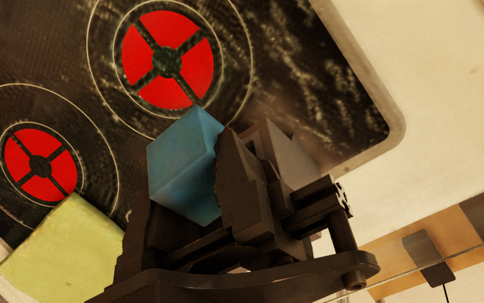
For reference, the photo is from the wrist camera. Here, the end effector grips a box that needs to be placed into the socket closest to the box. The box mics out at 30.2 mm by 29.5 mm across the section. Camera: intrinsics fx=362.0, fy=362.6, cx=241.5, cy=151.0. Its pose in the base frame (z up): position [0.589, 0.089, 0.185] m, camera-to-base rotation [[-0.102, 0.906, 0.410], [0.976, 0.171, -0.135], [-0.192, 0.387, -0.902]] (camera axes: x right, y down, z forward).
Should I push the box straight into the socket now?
Not yet. Roll the box 8° clockwise, as seen from its tail end. Then push it straight in.
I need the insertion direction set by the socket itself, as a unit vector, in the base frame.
[0.64, 0.58, -0.51]
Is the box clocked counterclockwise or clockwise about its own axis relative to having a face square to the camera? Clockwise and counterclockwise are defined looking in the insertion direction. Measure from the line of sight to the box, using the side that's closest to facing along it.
clockwise
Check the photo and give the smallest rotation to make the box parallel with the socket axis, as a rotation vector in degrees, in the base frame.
[0, 0, 0]
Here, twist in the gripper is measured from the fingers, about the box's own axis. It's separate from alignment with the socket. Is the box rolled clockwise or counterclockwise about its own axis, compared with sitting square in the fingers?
counterclockwise
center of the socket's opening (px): [228, 183]
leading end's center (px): [224, 182]
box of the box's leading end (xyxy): [194, 140, 260, 228]
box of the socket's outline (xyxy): [198, 138, 265, 231]
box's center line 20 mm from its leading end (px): [192, 161]
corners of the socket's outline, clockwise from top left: [198, 172], [253, 138], [265, 197], [202, 231]
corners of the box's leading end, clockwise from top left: [194, 178], [243, 140], [260, 188], [204, 228]
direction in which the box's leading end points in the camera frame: [0.61, 0.48, 0.63]
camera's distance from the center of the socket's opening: 15.9 cm
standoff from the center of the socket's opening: 2 mm
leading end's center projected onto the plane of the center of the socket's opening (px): [227, 185]
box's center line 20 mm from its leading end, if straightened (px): [192, 161]
